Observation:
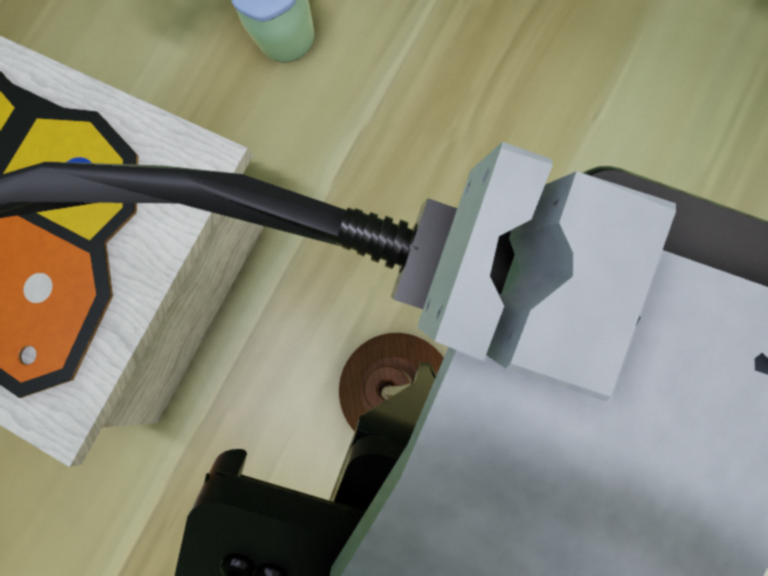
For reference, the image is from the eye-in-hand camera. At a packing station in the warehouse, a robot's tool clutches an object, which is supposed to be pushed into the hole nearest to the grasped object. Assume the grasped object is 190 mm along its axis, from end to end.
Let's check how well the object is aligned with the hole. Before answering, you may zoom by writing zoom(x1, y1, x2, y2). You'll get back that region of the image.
zoom(340, 340, 440, 440)
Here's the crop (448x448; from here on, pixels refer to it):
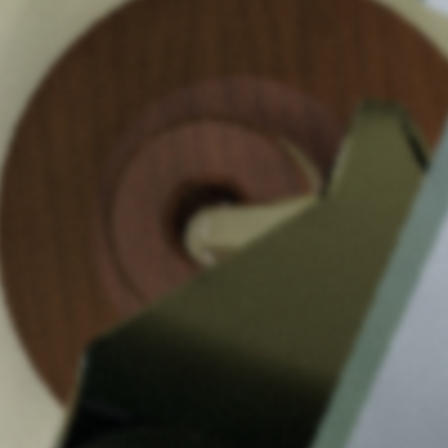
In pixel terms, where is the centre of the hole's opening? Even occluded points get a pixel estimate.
(209, 220)
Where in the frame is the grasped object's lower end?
(212, 237)
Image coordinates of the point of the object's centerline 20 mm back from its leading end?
(233, 236)
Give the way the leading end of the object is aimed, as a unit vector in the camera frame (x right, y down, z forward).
[-0.12, 0.18, 0.98]
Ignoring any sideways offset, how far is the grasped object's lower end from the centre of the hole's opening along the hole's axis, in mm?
Unclear from nearly end-on: probably 0 to 10 mm. A look from the side would settle it.
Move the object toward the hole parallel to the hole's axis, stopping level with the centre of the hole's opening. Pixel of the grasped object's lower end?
(213, 237)
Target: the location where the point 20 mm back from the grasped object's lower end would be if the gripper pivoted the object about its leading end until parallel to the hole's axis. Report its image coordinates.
(194, 236)
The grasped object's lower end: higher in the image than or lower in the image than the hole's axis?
lower
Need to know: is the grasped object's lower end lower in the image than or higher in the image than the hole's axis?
lower
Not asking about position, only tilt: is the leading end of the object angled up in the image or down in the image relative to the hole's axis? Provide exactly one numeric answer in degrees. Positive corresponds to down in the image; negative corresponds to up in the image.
0
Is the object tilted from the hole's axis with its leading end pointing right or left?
left
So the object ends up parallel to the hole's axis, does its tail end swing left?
yes
